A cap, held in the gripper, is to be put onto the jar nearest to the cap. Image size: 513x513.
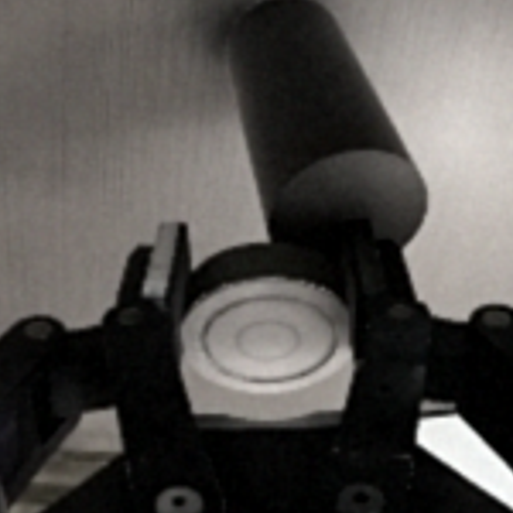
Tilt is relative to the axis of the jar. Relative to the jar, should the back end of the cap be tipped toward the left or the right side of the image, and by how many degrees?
Toward the right side, 7.0 degrees

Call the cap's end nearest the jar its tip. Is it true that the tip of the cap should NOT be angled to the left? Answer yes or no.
no

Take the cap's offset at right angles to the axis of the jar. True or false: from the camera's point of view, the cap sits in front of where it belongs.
False
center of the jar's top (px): (349, 218)
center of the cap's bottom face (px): (266, 302)
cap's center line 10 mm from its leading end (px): (267, 332)
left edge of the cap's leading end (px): (184, 315)
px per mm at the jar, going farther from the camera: 3.0
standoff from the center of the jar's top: 9.9 mm
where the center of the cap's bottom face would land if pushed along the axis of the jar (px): (260, 274)
